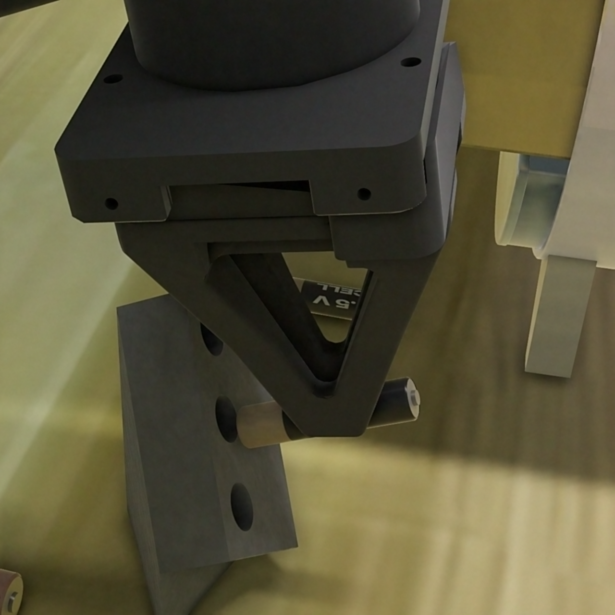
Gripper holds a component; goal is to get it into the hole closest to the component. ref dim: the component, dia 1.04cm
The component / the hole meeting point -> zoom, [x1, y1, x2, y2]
[190, 370, 320, 500]
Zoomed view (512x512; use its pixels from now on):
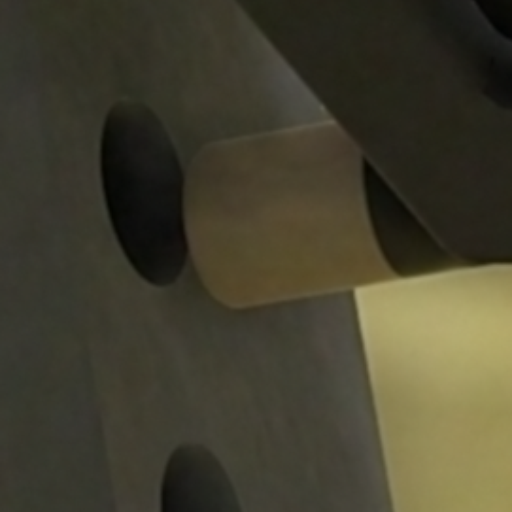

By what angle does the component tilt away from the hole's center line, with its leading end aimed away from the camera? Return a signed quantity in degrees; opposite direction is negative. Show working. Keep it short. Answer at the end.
If it were straight, the component would be seen about 65° from end-on
It's seen about 67° from end-on
Its rear end leans 67 - 65 = 2° farther from the camera, so its leading end points closer to the camera
So: -2

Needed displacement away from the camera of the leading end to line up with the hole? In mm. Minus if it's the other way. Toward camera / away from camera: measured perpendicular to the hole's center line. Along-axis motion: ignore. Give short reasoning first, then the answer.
Leading end at (214, 227), hole at (145, 191)
Gap along the axis ≈ 3.2 mm
Pushed straight in, it lands at (168, 237)
Its miss has a component of 13.1 px farther from the camera
Scale that way ≈ 6.86 px/mm
Offset = 13.1 / 6.86 = 1.9 mm
So: -1.9

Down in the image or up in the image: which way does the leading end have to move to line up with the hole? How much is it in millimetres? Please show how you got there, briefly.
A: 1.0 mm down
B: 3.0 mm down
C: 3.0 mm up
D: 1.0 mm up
Leading end at (214, 227), hole at (145, 191)
Gap along the axis ≈ 3.2 mm
Pushed straight in, it lands at (168, 237)
Its miss has a component of 49.1 px down in the image
Scale that way ≈ 16.1 px/mm
Offset = 49.1 / 16.1 = 3.0 mm
So: C

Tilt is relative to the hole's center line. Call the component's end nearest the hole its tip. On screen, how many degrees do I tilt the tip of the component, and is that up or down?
2°, down

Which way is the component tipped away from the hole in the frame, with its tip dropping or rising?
rising
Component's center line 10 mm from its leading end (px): (362, 201)
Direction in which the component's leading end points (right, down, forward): [-0.93, 0.19, 0.33]
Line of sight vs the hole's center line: 65 deg
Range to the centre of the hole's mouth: 34.5 cm
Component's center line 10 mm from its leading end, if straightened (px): (359, 195)
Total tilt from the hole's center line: 3 deg
